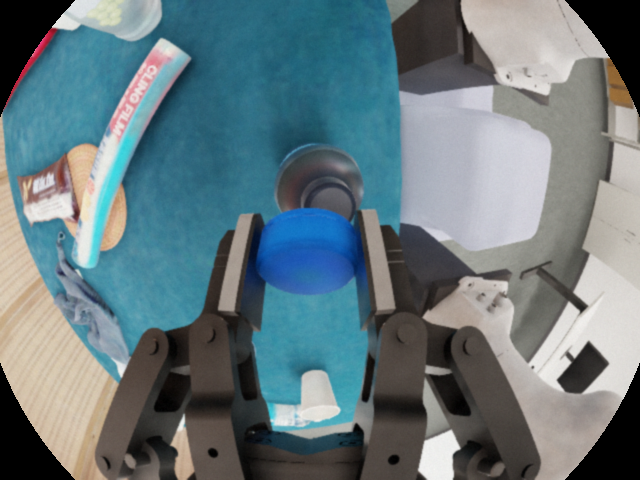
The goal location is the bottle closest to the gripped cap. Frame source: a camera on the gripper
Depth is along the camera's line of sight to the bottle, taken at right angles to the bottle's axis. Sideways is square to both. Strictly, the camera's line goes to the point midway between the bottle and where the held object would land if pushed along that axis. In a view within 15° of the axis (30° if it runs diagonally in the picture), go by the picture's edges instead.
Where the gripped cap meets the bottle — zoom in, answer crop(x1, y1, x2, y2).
crop(220, 140, 390, 310)
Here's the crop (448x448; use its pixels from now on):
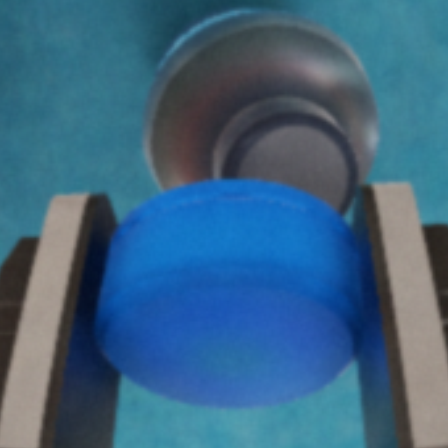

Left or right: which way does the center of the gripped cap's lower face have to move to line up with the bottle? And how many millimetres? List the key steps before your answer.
Leading end at (233, 264), bottle at (292, 183)
Gap along the axis ≈ 35.5 mm
Pushed straight on, it lands at (216, 184)
Its miss has a component of 71.3 px left
Scale that way ≈ 5.21 px/mm
Offset = 71.3 / 5.21 = 13.7 mm
So: right, 13.7 mm

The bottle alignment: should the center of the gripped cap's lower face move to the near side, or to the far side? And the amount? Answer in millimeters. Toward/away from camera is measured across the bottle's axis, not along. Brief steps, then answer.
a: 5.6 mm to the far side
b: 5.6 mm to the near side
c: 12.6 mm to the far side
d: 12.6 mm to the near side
Leading end at (233, 264), bottle at (292, 183)
Gap along the axis ≈ 35.5 mm
Pushed straight on, it lands at (216, 184)
Its miss has a component of 27.5 px to the near side
Scale that way ≈ 4.9 px/mm
Offset = 27.5 / 4.9 = 5.6 mm
So: a

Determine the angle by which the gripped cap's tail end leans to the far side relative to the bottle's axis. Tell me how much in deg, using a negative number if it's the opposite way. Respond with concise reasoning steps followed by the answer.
Leading end at (233, 264)
10 mm back along its center line: (232, 324)
If it were straight, that would be at (240, 298)
The difference has a component of 24.6 px to the far side
At about 6.88 px/mm, that's 24.6 / 6.88 = 3.6 mm
Its tail end leans asin(3.6 / 10) = 21° that way, so its leading end points to the near side
So: 21

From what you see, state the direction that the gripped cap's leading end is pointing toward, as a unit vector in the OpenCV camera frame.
[-0.02, -0.77, 0.64]

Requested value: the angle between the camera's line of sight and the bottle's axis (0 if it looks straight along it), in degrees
21°
